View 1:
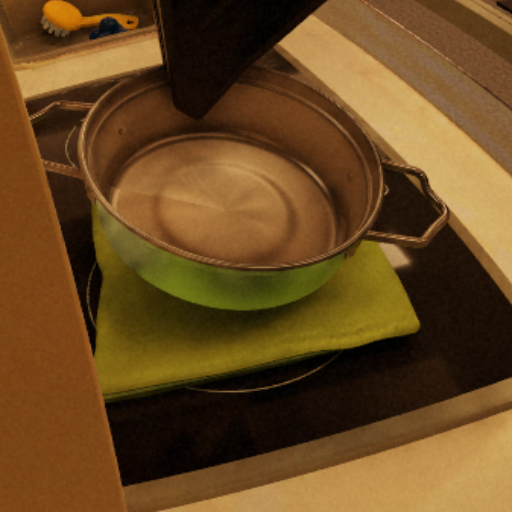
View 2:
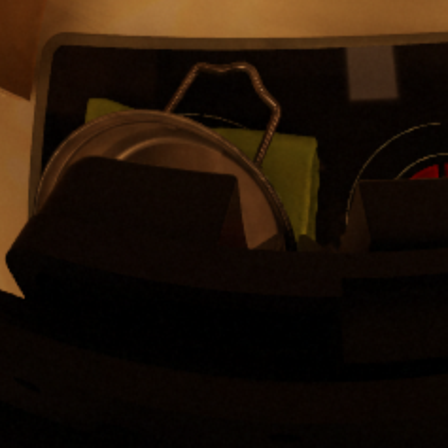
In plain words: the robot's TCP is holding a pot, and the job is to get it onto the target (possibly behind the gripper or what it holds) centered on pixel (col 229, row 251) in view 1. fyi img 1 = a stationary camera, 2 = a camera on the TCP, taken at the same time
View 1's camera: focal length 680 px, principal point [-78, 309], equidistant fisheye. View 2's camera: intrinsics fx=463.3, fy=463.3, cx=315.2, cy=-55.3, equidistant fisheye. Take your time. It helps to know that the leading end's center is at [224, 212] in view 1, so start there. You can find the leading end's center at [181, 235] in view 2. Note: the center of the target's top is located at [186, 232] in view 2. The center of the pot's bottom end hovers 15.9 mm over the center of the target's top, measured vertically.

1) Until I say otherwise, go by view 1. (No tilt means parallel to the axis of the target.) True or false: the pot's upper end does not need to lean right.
true

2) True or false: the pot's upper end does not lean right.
false

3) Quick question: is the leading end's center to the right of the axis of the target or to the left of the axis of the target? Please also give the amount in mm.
0.7 mm left

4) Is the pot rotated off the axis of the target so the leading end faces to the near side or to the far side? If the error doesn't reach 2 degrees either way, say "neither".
far side

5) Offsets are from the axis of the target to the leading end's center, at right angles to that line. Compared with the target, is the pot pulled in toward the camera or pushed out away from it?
Pushed out

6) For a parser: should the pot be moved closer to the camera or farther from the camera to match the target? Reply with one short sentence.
It should be moved closer to the camera.
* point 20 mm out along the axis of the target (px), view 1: [226, 205]
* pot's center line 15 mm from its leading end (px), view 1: [229, 180]
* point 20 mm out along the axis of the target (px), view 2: [175, 237]
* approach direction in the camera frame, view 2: [-0.07, 0.49, 0.87]
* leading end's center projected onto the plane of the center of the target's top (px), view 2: [189, 231]
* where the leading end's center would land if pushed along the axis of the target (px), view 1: [227, 249]

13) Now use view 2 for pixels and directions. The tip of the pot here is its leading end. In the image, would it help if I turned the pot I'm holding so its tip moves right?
No

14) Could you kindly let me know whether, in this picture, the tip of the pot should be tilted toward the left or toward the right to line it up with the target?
The tip should be tilted toward the left.
